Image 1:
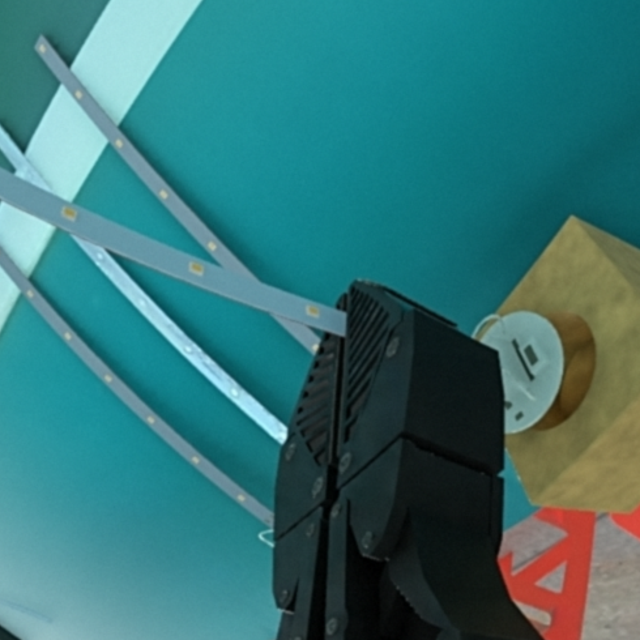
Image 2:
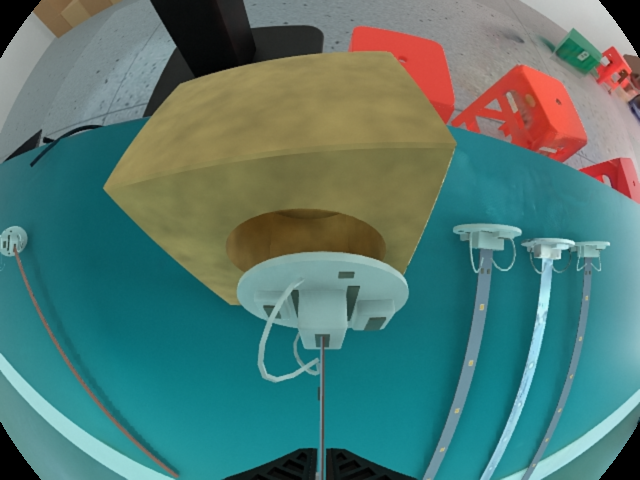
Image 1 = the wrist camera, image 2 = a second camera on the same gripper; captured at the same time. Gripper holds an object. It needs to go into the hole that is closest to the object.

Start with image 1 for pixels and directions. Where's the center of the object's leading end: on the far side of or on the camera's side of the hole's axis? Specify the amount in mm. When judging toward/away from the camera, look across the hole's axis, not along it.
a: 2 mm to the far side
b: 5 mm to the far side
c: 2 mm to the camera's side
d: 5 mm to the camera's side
a
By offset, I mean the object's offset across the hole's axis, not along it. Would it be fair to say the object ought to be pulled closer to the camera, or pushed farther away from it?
pulled
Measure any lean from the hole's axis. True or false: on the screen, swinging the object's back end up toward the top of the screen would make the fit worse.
False
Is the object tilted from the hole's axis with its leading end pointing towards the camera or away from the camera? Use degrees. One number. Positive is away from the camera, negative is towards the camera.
5
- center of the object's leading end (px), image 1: x=515, y=372
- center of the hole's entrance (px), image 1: x=547, y=369
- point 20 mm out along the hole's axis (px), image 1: x=504, y=356
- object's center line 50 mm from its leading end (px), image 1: x=395, y=340
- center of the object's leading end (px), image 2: x=322, y=297
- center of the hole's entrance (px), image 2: x=305, y=258
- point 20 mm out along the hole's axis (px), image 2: x=304, y=332
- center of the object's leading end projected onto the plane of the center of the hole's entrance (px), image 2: x=321, y=257
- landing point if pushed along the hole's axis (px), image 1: x=540, y=379
